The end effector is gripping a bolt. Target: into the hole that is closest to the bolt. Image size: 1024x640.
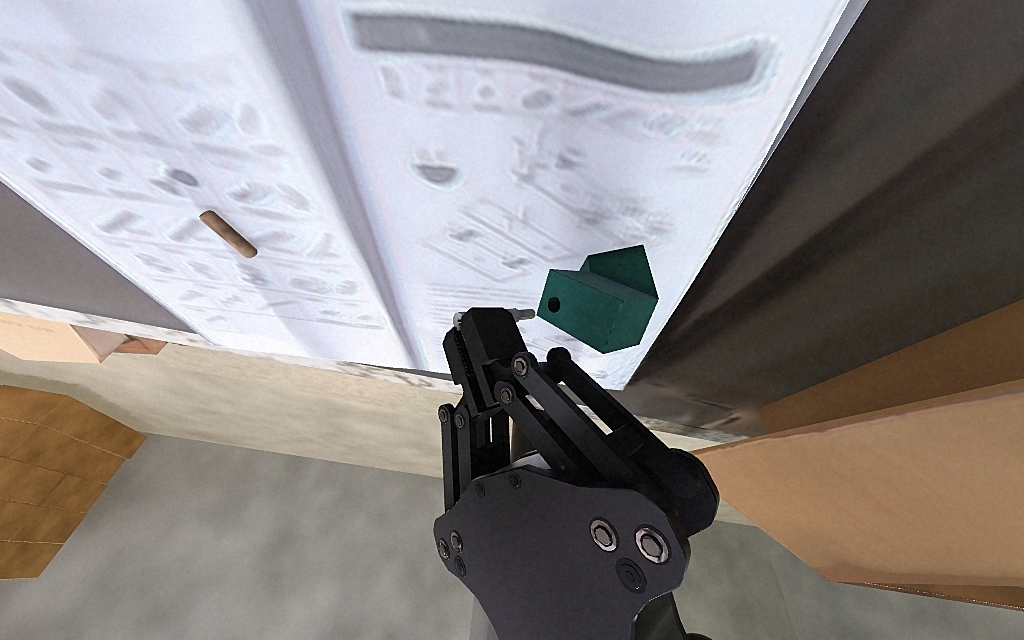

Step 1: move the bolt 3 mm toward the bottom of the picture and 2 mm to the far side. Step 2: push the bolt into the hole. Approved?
No. That move goes the wrong way. Move the bolt 3 mm toward the top of the picture and 2 mm to the far side. Then slide it straight in.
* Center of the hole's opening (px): x=553, y=304
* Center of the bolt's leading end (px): x=531, y=313
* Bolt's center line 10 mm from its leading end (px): x=515, y=315
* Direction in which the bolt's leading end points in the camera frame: [0.70, -0.08, 0.71]
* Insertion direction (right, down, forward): [0.73, -0.07, 0.68]
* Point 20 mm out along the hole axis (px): x=523, y=306
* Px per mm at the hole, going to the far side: 1.7
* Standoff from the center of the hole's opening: 17 mm
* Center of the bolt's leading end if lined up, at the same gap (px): x=528, y=306
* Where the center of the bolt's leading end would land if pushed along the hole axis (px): x=557, y=311
